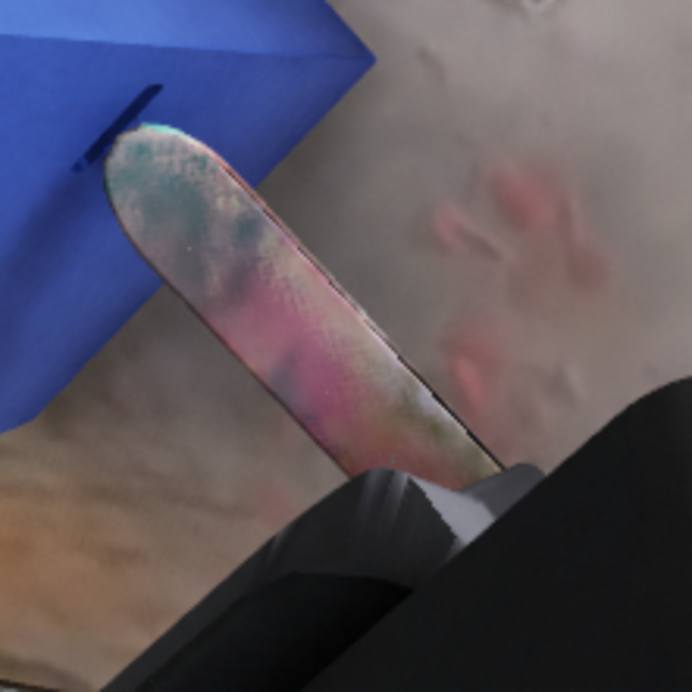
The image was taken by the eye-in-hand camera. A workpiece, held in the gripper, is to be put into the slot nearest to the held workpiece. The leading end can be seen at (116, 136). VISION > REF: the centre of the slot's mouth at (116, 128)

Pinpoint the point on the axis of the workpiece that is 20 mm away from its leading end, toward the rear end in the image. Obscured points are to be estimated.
(256, 287)

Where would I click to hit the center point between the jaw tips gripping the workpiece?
(529, 582)

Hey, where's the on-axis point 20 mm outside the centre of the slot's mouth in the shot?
(233, 292)

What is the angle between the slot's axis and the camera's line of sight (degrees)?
70°

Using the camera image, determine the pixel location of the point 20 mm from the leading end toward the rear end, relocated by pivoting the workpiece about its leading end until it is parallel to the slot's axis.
(237, 305)

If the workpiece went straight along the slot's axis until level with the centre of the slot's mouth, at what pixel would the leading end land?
(107, 123)

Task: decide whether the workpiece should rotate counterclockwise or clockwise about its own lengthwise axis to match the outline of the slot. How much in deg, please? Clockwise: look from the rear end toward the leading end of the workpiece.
counterclockwise, 12°

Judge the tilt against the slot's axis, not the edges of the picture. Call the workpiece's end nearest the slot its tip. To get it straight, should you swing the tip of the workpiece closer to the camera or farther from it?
farther

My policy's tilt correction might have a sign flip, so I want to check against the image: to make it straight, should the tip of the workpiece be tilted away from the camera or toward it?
The tip should be tilted away from the camera.

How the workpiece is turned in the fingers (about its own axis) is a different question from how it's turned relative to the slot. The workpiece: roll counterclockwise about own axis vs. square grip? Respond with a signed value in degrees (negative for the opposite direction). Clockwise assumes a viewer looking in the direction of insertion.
-11

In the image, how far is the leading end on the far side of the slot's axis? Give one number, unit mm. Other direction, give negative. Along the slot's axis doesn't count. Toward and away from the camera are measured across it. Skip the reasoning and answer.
-3

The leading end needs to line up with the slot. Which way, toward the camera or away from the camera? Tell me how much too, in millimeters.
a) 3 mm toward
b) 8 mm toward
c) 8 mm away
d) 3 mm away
d
